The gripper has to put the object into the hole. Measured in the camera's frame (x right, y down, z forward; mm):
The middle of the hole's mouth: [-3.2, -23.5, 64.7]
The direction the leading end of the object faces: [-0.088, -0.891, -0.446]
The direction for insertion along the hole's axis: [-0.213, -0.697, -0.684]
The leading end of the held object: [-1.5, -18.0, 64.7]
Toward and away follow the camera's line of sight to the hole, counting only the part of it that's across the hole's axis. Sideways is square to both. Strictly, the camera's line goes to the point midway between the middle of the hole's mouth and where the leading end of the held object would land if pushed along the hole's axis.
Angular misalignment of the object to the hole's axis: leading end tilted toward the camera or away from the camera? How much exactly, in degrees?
17° away
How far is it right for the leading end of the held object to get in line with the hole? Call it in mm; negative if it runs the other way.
-0.2
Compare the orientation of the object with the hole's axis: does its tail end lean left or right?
Left
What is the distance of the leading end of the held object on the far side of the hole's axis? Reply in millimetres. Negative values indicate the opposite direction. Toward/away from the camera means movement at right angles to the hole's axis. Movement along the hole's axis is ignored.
-4.0
